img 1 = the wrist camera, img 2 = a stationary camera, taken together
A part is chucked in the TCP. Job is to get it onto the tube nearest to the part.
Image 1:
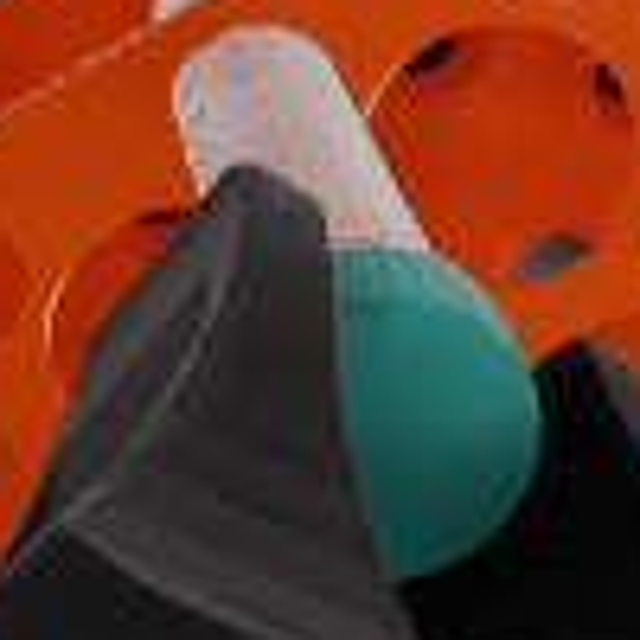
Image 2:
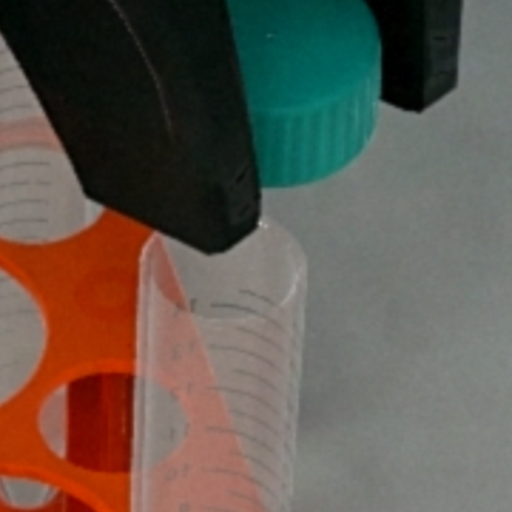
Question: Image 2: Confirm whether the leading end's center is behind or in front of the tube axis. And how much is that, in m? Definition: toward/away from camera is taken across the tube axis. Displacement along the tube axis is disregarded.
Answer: Behind, 0.0009 m
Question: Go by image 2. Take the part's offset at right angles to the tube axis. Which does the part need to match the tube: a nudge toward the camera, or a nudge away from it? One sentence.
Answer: It needs a nudge toward the camera.
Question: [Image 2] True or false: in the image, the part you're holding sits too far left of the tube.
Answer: False
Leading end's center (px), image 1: (364, 385)
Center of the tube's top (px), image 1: (346, 321)
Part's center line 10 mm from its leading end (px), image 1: (389, 442)
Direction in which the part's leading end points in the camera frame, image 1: [-0.13, -0.16, 0.98]
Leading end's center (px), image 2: (267, 110)
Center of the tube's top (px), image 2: (223, 266)
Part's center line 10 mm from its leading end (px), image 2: (271, 36)
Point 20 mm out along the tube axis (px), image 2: (230, 122)
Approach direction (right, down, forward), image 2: [-0.03, 0.67, 0.74]
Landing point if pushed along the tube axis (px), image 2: (259, 262)
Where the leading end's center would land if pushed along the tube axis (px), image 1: (325, 283)
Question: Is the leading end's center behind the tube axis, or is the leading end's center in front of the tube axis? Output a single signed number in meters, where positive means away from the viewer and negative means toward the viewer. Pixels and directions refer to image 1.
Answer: -0.0036
